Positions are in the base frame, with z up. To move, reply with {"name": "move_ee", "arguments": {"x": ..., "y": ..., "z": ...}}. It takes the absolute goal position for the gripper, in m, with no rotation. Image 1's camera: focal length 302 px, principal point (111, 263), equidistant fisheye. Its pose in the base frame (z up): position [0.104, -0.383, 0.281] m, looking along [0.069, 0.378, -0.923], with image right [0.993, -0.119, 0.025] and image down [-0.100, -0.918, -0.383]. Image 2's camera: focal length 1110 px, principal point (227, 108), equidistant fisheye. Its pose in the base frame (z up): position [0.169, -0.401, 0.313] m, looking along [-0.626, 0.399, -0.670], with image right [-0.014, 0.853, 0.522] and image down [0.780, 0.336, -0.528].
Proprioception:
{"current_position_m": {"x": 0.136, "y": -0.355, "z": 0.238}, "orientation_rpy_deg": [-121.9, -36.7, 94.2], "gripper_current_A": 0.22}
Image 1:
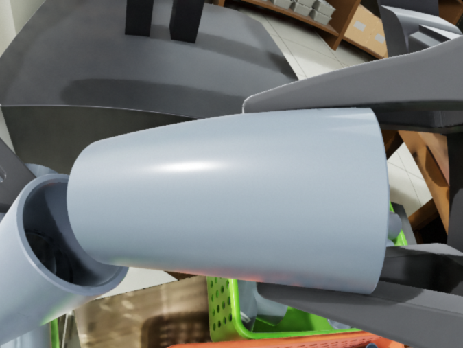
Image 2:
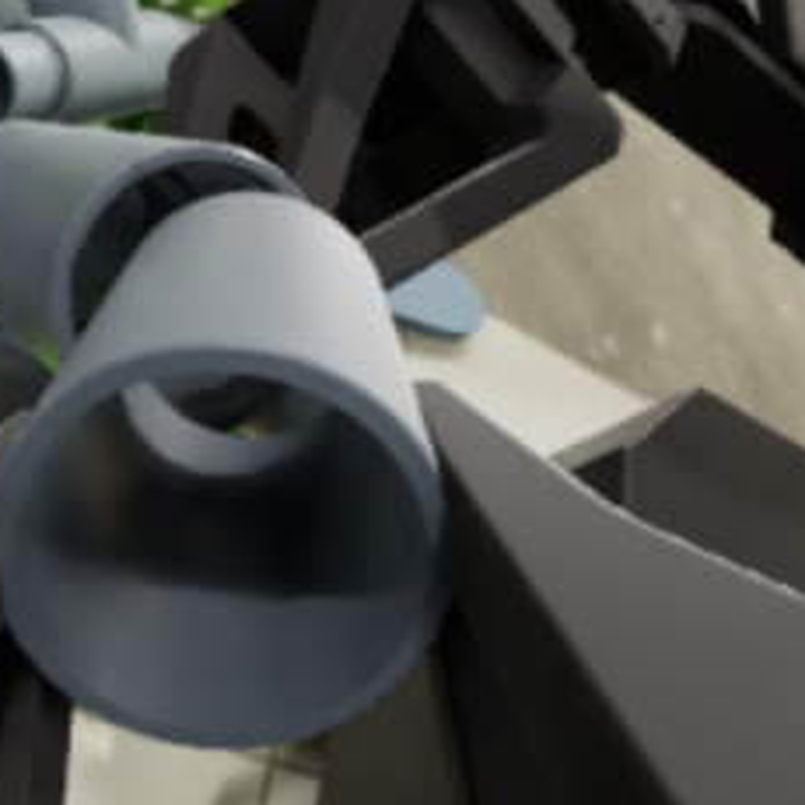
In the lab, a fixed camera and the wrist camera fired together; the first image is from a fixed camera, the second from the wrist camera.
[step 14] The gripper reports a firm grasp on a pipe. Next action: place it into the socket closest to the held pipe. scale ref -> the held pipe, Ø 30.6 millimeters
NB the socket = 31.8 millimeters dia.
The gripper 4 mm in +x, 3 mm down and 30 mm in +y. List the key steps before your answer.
Now at {"x": 0.136, "y": -0.355, "z": 0.238}
Move by {"x": 0.004, "y": 0.030, "z": -0.003}
x: 0.136 + 0.004 = 0.140
y: -0.355 + 0.030 = -0.325
z: 0.238 - 0.003 = 0.235
=> {"name": "move_ee", "arguments": {"x": 0.140, "y": -0.325, "z": 0.235}}
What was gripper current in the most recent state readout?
0.22 A
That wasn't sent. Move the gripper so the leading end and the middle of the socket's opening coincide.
{"name": "move_ee", "arguments": {"x": 0.127, "y": -0.355, "z": 0.226}}
